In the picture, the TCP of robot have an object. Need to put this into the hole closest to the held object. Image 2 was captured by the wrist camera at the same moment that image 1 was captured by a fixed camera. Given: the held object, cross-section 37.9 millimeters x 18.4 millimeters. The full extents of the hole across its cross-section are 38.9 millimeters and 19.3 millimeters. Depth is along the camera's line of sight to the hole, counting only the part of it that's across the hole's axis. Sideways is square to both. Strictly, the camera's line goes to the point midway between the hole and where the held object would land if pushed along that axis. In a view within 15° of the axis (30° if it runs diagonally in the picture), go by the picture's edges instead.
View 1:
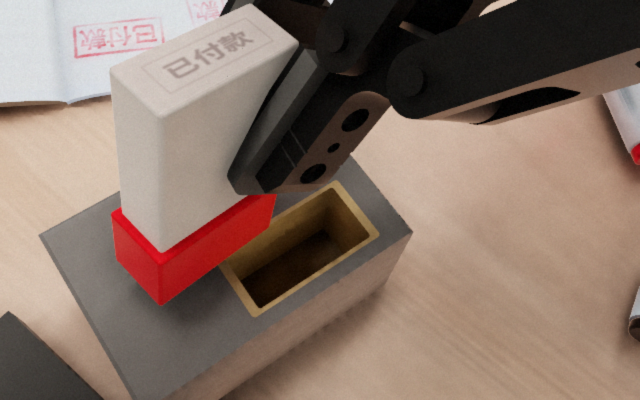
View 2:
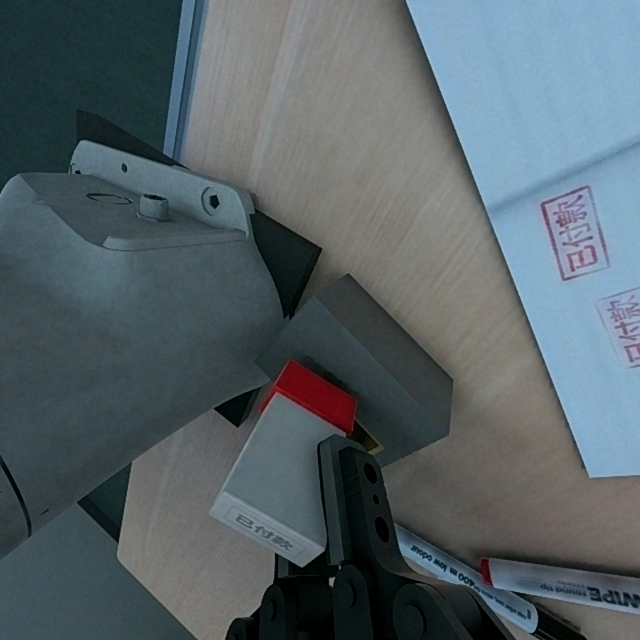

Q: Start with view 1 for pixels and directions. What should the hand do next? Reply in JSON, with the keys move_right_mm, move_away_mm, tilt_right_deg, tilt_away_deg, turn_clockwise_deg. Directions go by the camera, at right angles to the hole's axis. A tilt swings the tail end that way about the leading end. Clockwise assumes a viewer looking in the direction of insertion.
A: {"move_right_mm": 27.9, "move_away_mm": 1.1, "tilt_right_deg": -8, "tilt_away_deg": -10, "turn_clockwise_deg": 9}
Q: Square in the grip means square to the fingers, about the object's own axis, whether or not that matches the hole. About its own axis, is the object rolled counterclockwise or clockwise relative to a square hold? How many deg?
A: Counterclockwise, 16.2°
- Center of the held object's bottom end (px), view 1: (195, 242)
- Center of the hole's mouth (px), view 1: (297, 245)
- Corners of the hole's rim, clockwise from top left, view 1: (221, 254), (332, 186), (371, 236), (259, 309)
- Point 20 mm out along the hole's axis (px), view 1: (301, 217)
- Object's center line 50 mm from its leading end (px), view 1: (205, 113)
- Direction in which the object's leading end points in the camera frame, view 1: [-0.19, 0.58, 0.79]
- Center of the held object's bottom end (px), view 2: (315, 390)
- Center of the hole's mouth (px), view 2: (341, 425)
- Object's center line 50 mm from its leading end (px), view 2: (282, 483)
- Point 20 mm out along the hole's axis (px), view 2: (326, 452)
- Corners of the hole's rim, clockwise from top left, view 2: (306, 407), (327, 390), (379, 445), (355, 459)
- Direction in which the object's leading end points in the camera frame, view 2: [0.21, -0.43, 0.88]
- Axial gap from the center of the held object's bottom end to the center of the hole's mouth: 10.3 mm
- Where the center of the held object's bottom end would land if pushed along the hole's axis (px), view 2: (323, 380)
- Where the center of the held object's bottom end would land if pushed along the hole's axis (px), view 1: (199, 255)
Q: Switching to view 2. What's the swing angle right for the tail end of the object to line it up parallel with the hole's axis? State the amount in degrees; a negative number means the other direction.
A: -12.7
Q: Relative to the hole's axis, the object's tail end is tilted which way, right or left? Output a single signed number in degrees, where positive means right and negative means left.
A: +12.7
